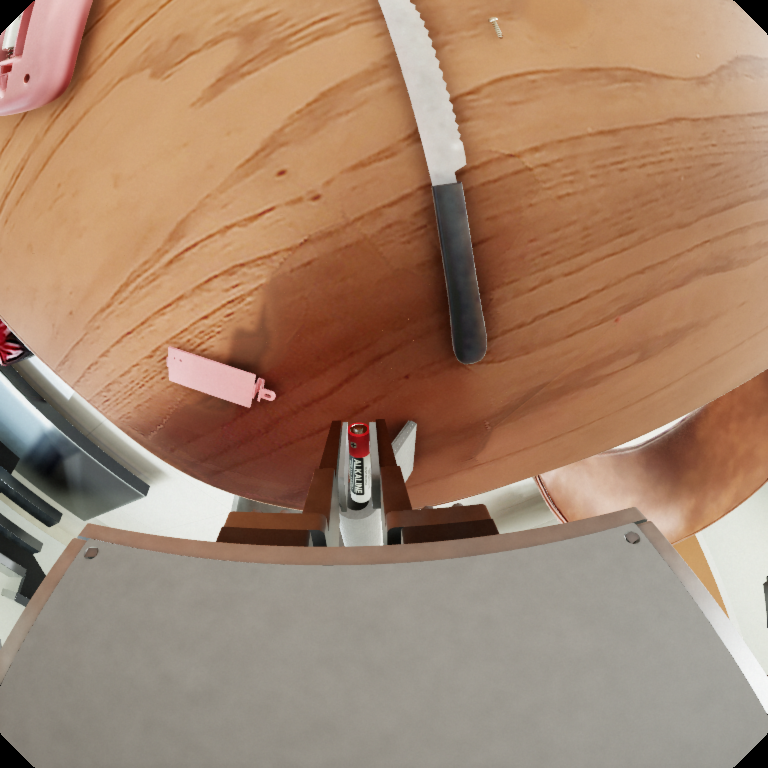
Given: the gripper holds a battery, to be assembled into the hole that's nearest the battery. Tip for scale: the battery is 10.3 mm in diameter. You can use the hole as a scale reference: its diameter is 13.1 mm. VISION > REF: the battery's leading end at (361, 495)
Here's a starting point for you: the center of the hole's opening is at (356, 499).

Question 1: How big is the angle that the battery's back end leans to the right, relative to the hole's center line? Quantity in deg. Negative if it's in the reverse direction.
+3.2

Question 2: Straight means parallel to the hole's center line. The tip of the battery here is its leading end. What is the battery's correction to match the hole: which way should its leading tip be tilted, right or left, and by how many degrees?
Right, 3.2 degrees

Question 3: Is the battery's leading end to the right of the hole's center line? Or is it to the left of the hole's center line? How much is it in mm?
Right, 2.6 mm

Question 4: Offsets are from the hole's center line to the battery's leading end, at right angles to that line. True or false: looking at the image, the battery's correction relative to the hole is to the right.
False

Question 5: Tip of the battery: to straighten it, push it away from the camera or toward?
Away

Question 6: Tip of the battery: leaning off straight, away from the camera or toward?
Toward

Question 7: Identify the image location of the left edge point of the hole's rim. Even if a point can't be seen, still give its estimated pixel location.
(344, 501)

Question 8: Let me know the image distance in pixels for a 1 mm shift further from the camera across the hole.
1.6

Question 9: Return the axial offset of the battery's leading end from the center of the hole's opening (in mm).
4.0 mm

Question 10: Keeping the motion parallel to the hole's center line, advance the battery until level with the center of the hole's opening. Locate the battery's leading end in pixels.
(361, 499)

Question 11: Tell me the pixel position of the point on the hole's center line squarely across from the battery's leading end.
(356, 495)

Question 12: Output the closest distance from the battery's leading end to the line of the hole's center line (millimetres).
2.6 mm
